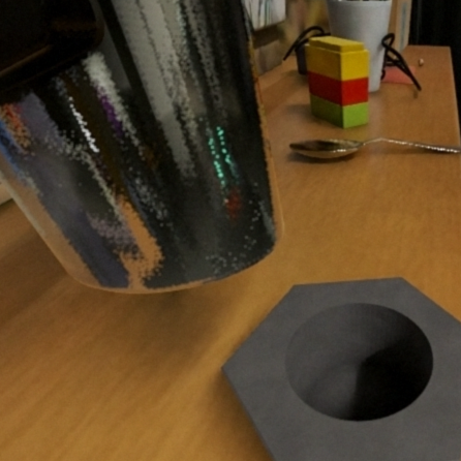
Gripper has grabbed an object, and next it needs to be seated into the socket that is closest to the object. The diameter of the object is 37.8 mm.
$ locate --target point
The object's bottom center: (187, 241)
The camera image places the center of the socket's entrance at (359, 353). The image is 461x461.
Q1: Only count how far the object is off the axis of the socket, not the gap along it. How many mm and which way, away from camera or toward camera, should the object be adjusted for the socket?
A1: 14.5 mm toward the camera.

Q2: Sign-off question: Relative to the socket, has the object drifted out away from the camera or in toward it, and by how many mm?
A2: Out away from the camera, 14.5 mm

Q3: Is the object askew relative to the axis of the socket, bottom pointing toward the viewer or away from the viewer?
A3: Toward

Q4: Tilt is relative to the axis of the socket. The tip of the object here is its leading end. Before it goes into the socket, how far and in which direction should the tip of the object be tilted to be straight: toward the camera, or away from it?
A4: 7° away from the camera
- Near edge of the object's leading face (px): (178, 293)
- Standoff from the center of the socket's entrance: 30.0 mm
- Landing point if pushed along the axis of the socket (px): (235, 341)
